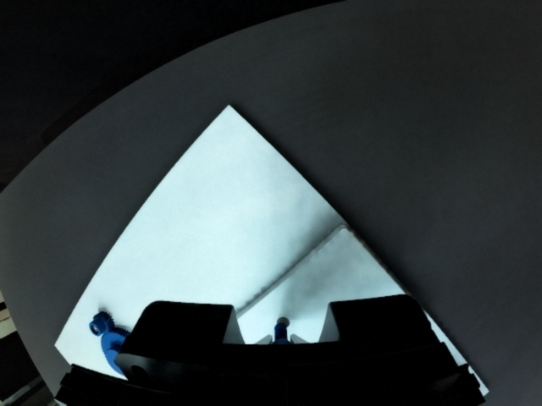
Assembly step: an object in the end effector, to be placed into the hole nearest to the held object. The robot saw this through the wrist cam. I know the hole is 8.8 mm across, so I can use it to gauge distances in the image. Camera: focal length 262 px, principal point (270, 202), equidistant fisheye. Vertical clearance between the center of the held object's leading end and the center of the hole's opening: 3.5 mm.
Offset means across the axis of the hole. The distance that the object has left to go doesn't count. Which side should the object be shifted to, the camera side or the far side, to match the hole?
The camera side, 1.9 mm.
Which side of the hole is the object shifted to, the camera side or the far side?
The far side, 1.9 mm.
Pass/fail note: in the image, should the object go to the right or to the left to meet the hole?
To the right
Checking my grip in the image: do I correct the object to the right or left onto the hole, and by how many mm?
Right, 1.1 mm
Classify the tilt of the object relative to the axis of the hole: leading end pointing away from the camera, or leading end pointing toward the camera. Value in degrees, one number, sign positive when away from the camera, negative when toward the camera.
-2.6
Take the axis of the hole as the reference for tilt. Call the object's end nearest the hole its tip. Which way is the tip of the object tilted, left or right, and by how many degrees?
Left, 7.8 degrees
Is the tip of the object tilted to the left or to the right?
The tip is tilted to the left.
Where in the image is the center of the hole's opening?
(283, 322)
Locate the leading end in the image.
(280, 327)
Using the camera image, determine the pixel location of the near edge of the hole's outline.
(284, 317)
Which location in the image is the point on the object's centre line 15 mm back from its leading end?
(281, 340)
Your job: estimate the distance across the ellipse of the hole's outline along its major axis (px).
13 px
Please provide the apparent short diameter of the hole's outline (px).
11 px
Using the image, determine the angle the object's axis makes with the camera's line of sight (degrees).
36.3°
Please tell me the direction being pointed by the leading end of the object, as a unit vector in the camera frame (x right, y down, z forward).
[0.01, -0.16, 0.99]
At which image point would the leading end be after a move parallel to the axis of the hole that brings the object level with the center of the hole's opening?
(281, 324)
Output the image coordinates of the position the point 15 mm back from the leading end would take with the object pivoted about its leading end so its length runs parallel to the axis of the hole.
(278, 339)
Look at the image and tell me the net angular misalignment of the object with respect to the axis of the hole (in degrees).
8.2°
